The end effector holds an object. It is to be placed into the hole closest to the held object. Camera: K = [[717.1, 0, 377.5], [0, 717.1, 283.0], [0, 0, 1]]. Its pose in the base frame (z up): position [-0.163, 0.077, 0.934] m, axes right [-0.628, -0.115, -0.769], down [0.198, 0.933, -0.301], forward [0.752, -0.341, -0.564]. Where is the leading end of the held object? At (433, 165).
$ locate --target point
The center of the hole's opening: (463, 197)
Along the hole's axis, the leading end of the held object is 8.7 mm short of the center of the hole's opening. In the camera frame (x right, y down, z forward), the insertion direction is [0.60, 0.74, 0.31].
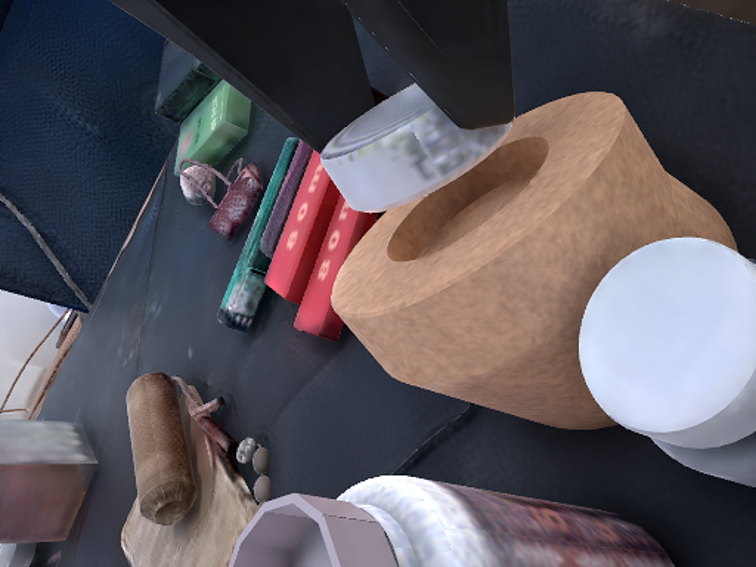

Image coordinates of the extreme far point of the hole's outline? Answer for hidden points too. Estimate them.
(448, 177)
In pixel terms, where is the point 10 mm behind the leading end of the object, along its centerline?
(408, 121)
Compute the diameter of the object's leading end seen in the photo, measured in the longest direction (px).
187 px
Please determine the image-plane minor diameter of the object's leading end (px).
46 px
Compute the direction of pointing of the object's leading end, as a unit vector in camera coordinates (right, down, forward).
[0.50, 0.80, 0.34]
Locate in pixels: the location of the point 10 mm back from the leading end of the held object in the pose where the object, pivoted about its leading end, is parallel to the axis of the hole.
(403, 124)
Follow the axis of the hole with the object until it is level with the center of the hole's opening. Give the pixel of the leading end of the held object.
(457, 199)
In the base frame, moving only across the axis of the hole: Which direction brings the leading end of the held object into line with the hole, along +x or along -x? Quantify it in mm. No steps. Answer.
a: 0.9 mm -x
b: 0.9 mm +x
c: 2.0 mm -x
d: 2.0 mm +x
c
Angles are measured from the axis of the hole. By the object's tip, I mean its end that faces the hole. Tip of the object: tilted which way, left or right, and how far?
7° to the left
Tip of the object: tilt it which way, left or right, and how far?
7° to the right
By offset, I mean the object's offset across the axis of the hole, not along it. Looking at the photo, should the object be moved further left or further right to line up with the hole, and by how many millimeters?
Further right, 1.1 mm
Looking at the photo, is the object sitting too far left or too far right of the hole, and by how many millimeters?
Too far left, 1.1 mm
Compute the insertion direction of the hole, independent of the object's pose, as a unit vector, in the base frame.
[0.00, 0.51, -0.86]
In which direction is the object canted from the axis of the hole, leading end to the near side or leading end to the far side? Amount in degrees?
Far side, 1°
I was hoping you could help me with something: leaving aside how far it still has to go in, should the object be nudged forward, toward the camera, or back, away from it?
forward
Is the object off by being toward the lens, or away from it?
Away from the lens, 1.7 mm.
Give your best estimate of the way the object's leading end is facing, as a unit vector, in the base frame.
[0.10, 0.57, -0.81]
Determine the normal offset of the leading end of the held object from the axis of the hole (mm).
2.0 mm
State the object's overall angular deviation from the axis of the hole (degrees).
7°
